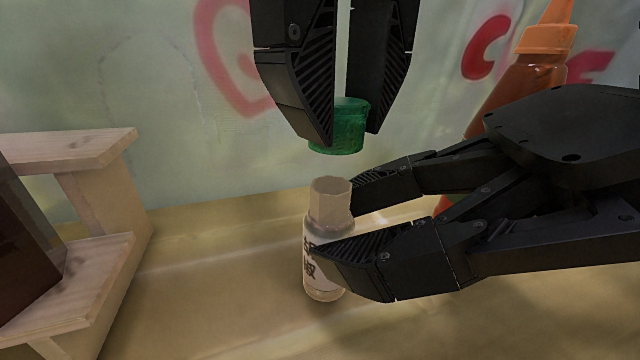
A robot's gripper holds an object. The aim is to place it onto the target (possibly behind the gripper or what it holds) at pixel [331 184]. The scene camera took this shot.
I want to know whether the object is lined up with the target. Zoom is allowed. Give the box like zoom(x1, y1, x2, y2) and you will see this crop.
zoom(250, 80, 430, 260)
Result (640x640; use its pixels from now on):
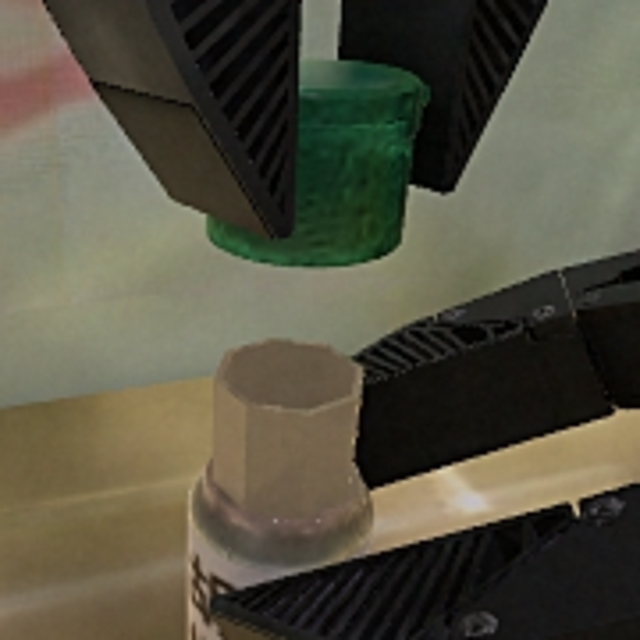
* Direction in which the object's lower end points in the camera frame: [-0.02, 0.88, 0.47]

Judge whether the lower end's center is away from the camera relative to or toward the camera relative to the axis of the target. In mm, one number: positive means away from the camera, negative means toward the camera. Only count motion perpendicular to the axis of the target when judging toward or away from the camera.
+3.9

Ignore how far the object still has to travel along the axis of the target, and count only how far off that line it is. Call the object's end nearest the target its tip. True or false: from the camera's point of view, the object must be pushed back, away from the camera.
False

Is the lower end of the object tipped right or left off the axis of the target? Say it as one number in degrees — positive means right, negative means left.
+1

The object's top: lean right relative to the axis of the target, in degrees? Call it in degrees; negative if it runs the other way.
-1
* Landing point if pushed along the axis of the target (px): [294, 362]
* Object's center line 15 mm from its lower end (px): [307, 144]
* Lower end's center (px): [303, 233]
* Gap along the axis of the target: 25.5 mm
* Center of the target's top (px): [290, 373]
